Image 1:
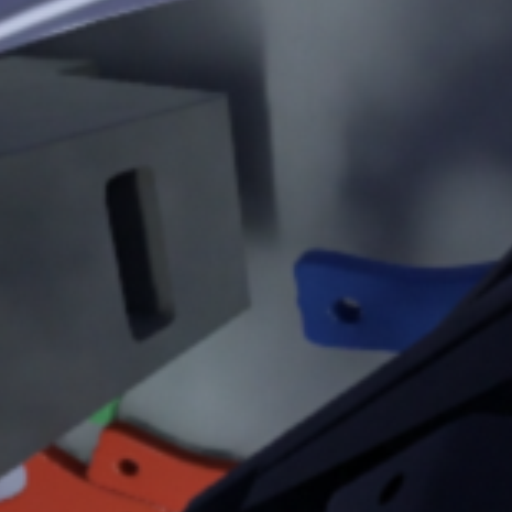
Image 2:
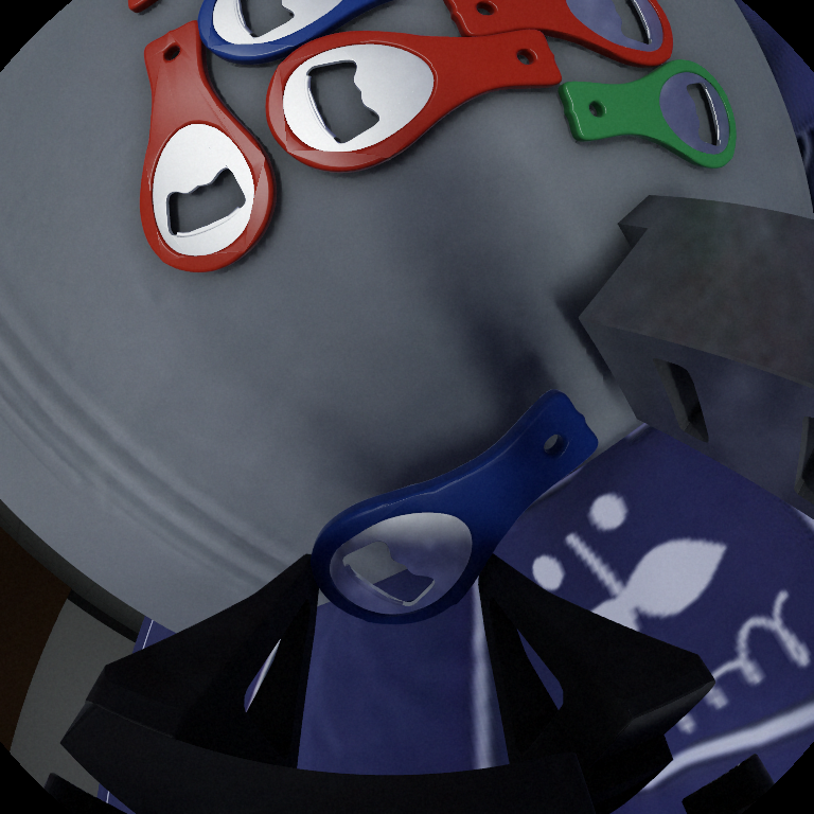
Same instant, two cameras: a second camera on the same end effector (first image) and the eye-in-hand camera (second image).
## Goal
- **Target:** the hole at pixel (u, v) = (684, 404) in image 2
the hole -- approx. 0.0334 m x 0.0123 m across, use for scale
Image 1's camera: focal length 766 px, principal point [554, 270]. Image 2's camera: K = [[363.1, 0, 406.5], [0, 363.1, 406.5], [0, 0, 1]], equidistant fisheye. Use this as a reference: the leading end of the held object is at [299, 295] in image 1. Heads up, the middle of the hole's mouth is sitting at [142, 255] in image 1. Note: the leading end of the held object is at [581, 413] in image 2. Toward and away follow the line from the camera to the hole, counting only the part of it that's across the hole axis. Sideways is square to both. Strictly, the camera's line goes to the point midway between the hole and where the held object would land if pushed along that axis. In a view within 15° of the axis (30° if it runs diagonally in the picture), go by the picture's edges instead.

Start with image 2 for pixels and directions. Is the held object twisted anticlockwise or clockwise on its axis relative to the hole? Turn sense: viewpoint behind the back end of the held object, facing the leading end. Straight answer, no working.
Anticlockwise
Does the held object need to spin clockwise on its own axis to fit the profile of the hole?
Yes
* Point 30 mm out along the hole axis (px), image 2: [620, 490]
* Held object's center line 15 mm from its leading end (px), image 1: [368, 305]
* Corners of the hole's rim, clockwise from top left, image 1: [101, 179], [152, 162], [177, 320], [132, 347]
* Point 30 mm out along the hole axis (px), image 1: [283, 280]
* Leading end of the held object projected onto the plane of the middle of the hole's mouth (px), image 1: [211, 280]
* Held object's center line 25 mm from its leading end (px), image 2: [513, 475]
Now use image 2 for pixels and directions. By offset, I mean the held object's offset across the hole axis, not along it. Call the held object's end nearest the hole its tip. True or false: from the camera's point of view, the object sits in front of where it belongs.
False
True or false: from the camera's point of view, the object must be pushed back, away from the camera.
False
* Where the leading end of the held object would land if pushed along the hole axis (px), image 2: [625, 357]
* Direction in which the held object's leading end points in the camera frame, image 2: [0.72, -0.67, -0.17]
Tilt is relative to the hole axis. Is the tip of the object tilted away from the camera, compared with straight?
No
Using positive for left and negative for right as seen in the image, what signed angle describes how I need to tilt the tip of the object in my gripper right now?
7°
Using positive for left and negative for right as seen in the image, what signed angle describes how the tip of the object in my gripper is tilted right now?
-7°
